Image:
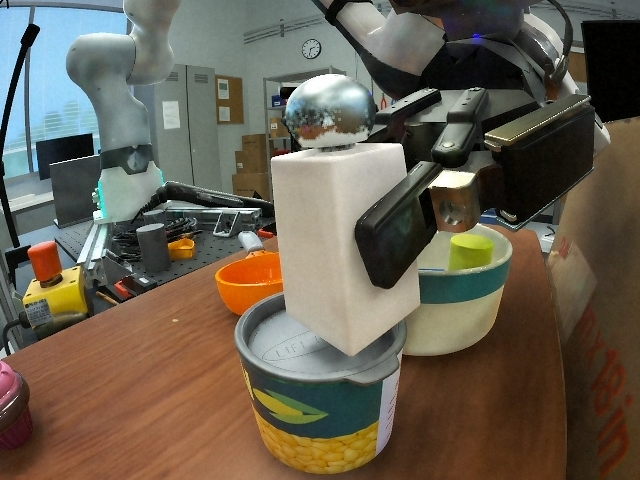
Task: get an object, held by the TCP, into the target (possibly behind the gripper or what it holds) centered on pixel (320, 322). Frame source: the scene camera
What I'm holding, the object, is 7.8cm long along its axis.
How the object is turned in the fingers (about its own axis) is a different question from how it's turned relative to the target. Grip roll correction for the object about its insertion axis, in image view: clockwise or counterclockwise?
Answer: counterclockwise
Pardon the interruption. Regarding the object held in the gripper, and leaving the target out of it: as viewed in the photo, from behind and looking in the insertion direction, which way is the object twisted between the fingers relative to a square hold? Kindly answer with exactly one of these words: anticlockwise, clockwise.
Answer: clockwise
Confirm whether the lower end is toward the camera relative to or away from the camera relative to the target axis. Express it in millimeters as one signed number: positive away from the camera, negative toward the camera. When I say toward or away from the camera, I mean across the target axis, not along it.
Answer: -6
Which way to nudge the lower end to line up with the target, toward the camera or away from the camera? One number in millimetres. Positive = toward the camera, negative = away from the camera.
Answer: -6
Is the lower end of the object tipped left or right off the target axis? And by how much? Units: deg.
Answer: Right, 5°
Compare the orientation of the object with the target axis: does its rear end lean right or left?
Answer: Left
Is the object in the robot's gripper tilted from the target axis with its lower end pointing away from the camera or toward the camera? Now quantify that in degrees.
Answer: Away, 4°
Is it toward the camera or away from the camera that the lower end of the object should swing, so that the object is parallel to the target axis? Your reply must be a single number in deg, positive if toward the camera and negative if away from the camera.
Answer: 4
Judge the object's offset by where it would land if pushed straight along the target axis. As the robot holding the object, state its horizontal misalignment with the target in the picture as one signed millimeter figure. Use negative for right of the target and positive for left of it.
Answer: -12 mm
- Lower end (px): (353, 311)
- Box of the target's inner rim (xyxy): [242, 288, 397, 373]
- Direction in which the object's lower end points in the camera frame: [0.13, 0.92, 0.37]
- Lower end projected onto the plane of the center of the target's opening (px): (352, 330)
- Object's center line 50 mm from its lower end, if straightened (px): (351, 167)
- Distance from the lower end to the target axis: 14 mm
